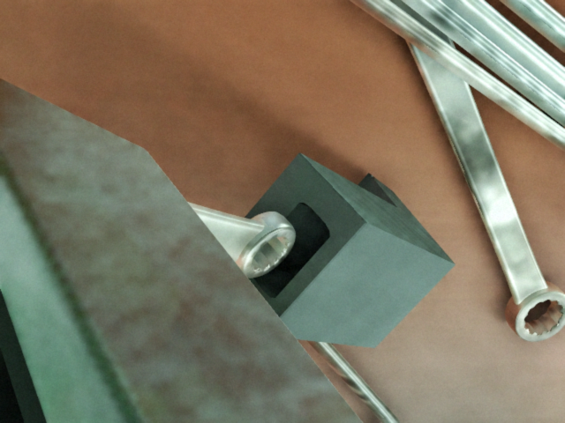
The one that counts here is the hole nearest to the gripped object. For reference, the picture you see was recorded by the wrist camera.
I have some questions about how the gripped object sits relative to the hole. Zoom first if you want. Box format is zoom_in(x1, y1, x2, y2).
zoom_in(170, 170, 370, 370)
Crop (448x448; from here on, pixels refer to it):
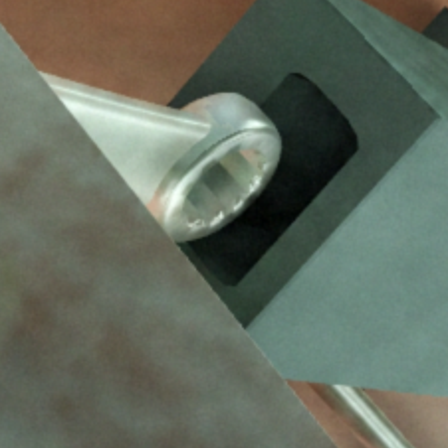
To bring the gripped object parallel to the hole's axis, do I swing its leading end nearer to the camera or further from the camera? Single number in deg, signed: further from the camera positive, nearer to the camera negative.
-4.6
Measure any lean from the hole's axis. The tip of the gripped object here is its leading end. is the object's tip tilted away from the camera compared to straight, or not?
yes
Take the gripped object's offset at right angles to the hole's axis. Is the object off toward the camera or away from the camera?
away from the camera
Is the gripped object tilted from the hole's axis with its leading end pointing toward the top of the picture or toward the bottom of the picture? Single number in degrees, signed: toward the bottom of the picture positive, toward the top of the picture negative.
-1.7
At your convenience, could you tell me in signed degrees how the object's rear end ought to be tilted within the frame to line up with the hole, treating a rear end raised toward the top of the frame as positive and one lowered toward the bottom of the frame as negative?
+1.7°
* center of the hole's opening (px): (262, 178)
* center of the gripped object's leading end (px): (244, 177)
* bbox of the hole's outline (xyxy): [165, 63, 366, 295]
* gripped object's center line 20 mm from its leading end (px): (130, 149)
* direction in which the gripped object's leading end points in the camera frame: [0.49, 0.17, 0.86]
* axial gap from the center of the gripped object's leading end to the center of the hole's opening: 1.6 mm
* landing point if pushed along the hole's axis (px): (253, 180)
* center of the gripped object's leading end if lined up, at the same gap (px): (253, 176)
